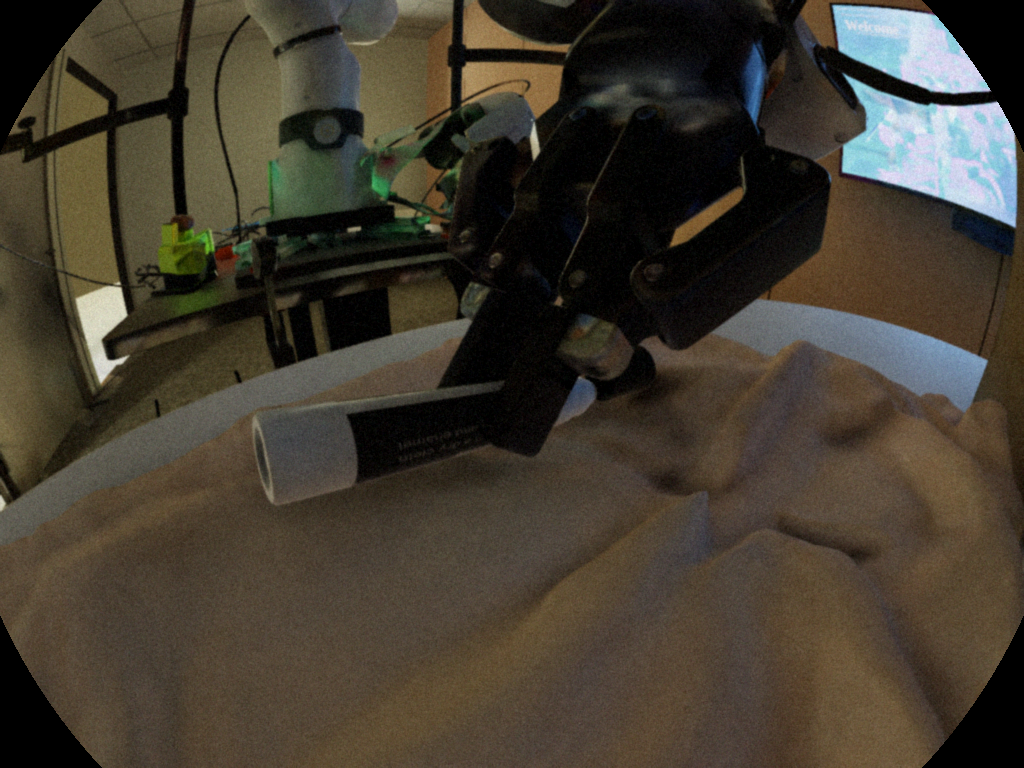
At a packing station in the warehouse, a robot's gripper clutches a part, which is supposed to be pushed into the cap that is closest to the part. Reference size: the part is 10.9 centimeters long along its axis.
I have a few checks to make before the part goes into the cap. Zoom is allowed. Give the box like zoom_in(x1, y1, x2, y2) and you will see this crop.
zoom_in(550, 350, 650, 450)
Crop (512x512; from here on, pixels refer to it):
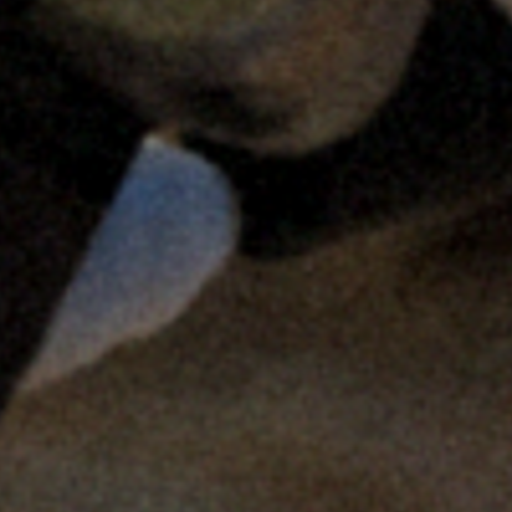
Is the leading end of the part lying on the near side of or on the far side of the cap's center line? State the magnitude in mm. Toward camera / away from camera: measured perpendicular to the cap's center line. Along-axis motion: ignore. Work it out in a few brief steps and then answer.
Leading end at (193, 214), cap at (251, 160)
Gap along the axis ≈ 5.5 mm
Pushed straight in, it lands at (247, 194)
Its miss has a component of 14.7 px to the far side
Scale that way ≈ 9.04 px/mm
Offset = 14.7 / 9.04 = 1.6 mm
Answer: far side, 1.6 mm
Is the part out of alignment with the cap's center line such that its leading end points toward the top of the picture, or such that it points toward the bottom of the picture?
down
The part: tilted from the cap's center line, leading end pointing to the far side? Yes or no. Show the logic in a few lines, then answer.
Leading end at (193, 214)
10 mm back along its center line: (115, 232)
If it were straight, that would be at (88, 253)
The difference has a component of 26.5 px to the near side
At about 8.8 px/mm, that's 26.5 / 8.8 = 3.0 mm
Its tail end leans asin(3.0 / 10) = 17° that way, so its leading end points to the far side
Answer: yes
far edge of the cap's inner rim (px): (190, 183)
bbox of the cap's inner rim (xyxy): [182, 62, 325, 257]
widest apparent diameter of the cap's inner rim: 200 px
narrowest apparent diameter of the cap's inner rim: 133 px
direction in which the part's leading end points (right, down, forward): [0.68, -0.10, 0.72]
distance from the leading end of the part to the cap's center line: 2.7 mm
